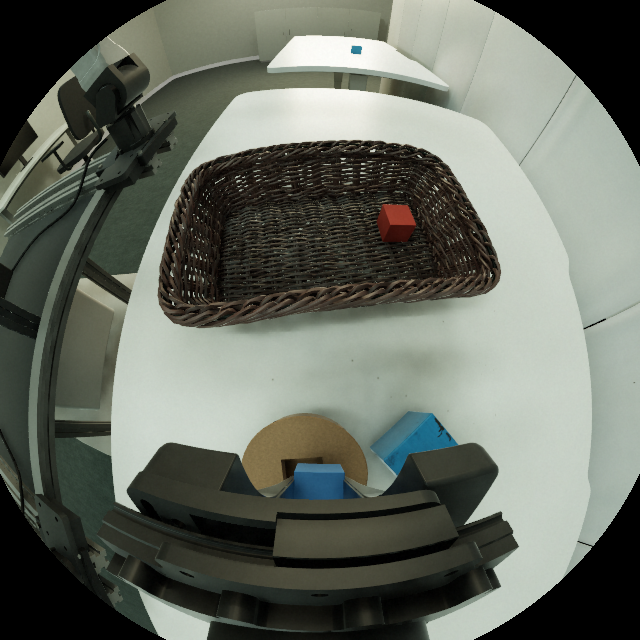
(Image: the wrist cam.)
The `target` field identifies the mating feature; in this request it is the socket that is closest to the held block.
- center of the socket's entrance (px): [303, 477]
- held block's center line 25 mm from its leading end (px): [318, 493]
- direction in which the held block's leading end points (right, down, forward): [-0.02, 0.39, 0.92]
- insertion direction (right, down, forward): [-0.02, 0.31, 0.95]
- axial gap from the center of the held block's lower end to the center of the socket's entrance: 12.7 mm
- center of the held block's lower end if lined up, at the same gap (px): [302, 482]
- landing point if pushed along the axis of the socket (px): [318, 477]
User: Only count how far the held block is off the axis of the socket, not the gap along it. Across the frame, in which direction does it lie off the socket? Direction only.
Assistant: right
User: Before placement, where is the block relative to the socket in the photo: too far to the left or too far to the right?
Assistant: It's too far to the right.
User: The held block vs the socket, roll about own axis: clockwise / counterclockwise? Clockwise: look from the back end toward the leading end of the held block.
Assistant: clockwise
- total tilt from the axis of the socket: 5 degrees
